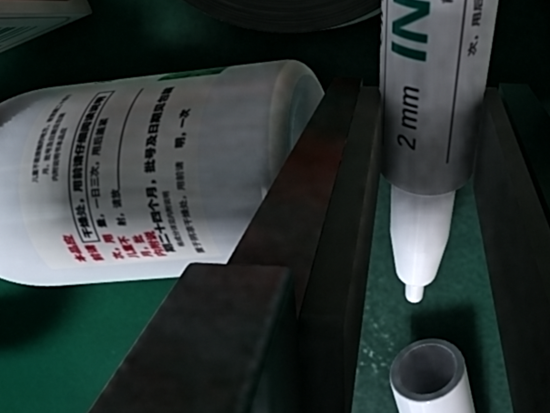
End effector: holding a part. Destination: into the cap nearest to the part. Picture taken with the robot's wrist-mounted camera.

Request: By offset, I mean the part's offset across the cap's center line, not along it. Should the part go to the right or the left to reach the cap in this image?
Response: The left
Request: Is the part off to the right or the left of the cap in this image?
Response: The right
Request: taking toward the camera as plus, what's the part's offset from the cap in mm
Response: -3.1 mm
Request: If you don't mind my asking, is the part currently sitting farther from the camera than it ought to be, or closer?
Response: farther
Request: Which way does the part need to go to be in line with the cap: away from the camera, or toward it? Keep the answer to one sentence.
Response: It needs to go toward the camera.
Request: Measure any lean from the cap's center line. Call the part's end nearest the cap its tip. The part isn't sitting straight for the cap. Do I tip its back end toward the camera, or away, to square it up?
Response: Away
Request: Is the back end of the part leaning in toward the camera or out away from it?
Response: toward
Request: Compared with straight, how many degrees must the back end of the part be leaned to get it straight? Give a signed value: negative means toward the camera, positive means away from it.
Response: +15°
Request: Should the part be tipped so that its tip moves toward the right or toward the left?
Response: Its tip should move toward the right.
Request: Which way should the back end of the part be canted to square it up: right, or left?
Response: It should be canted left.
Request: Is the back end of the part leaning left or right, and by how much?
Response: Right, 12°
